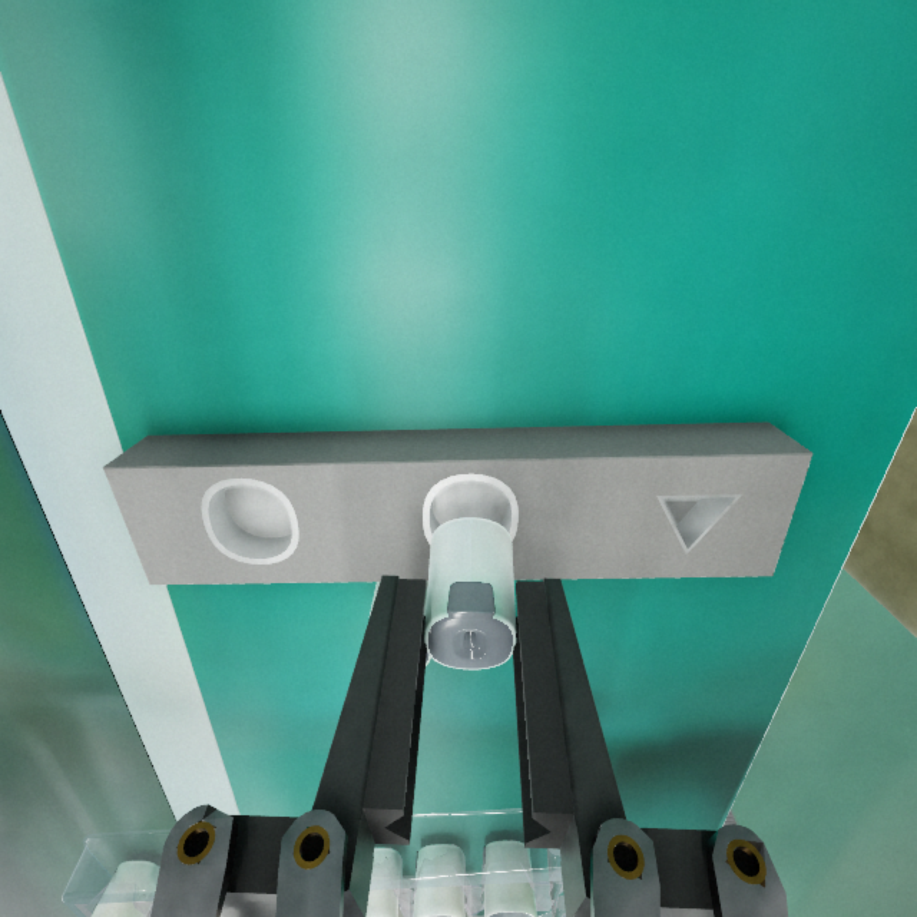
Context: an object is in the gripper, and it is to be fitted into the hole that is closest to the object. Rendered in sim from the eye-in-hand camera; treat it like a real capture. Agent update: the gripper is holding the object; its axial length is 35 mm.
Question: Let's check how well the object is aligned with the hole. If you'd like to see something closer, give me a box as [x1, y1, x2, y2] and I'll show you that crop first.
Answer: [350, 400, 580, 630]
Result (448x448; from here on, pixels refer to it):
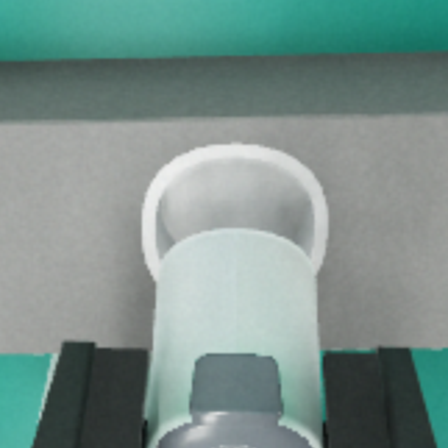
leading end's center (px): (236, 289)
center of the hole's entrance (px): (234, 232)
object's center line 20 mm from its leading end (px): (235, 386)
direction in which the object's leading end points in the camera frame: [0.03, -0.61, 0.79]
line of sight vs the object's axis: 48°
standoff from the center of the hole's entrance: 10.3 mm
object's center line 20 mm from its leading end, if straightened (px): (237, 369)
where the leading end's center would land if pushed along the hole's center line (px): (235, 255)
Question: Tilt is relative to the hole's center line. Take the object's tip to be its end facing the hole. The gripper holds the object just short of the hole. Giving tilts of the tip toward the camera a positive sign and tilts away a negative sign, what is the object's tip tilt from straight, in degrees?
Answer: +11°
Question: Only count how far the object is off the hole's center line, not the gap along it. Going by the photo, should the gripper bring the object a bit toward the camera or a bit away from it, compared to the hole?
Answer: A bit toward the camera, 4.9 mm.
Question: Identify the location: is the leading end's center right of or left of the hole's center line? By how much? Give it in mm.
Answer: 0.1 mm right
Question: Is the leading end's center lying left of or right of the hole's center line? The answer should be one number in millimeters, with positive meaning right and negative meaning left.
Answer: 0.1
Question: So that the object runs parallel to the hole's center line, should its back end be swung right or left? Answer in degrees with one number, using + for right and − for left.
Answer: 1
